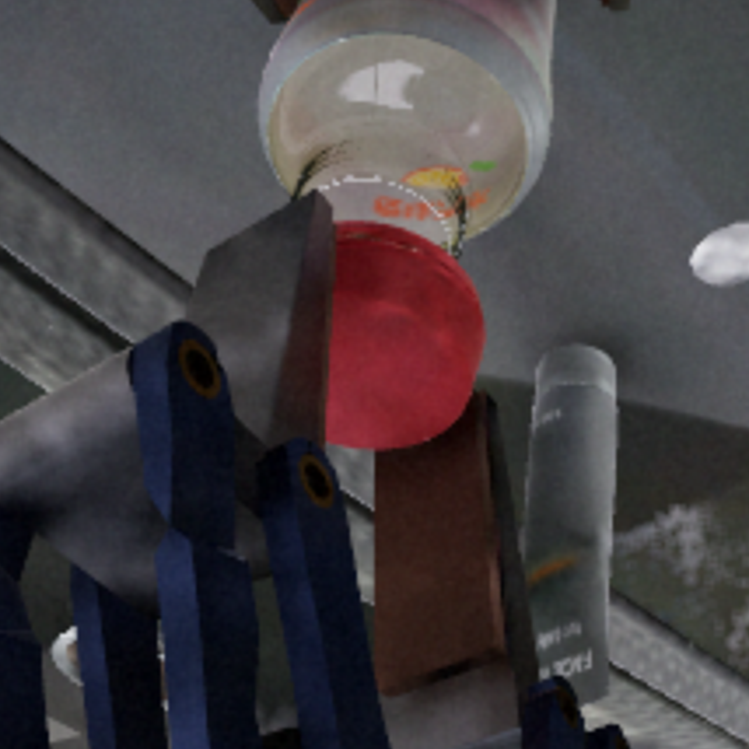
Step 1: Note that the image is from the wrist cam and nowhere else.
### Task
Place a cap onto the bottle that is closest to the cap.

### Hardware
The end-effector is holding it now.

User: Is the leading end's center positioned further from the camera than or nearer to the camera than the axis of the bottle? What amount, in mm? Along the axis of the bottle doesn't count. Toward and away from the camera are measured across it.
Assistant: 2.6 mm further
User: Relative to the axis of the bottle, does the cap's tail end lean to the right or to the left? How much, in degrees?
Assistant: 0°
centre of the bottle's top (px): (371, 243)
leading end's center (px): (371, 301)
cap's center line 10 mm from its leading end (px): (361, 344)
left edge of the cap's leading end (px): (263, 275)
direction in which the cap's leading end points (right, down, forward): [0.12, -0.65, 0.75]
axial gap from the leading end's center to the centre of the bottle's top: 11.5 mm
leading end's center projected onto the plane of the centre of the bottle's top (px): (381, 257)
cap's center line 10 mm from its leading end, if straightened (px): (361, 343)
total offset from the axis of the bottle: 3.4 mm
